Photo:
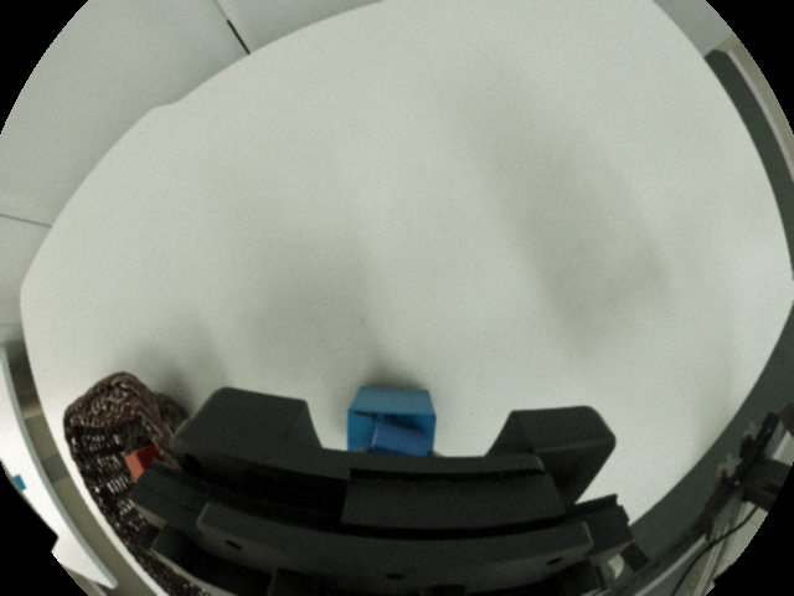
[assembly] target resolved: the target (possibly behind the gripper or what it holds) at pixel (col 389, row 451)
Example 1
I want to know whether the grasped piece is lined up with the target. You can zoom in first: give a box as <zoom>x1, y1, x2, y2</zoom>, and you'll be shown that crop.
<zoom>330, 370, 500, 540</zoom>
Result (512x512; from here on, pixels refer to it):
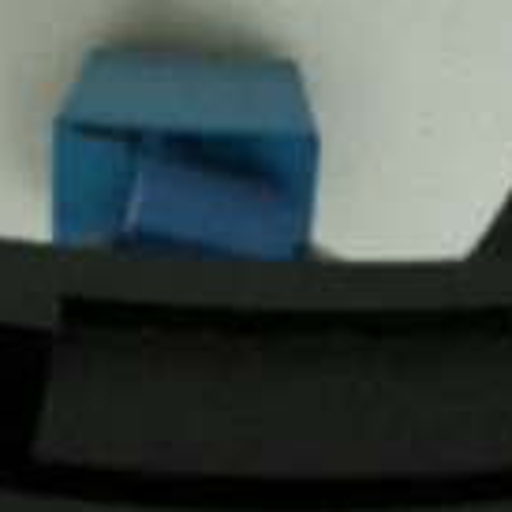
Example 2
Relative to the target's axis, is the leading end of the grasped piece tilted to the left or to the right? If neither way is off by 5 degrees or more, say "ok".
ok
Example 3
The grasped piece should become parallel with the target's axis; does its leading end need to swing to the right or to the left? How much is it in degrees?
0 degrees
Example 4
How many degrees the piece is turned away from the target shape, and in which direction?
12° clockwise
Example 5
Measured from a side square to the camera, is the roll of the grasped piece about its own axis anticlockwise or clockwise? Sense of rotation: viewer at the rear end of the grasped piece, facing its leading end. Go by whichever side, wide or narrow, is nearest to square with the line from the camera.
clockwise
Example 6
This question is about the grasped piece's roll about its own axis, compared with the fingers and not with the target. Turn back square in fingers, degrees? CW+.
-12°
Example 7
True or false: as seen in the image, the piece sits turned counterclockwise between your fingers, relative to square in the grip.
False
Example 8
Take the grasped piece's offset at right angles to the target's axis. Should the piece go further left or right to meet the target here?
left
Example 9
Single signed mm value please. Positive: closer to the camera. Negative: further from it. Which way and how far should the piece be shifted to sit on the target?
-2.4
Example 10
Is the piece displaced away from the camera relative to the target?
No
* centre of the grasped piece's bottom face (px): [202, 237]
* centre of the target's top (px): [179, 246]
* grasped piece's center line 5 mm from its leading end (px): [201, 250]
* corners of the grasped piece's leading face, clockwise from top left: [146, 153], [298, 189], [254, 313], [110, 279]
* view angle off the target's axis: 29 degrees
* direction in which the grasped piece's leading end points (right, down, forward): [0.02, 0.00, 1.00]
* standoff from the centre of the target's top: 0.4 mm
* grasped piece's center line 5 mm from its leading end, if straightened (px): [201, 250]
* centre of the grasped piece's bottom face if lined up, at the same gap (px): [179, 247]
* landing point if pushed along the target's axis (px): [202, 236]
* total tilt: 1 degree
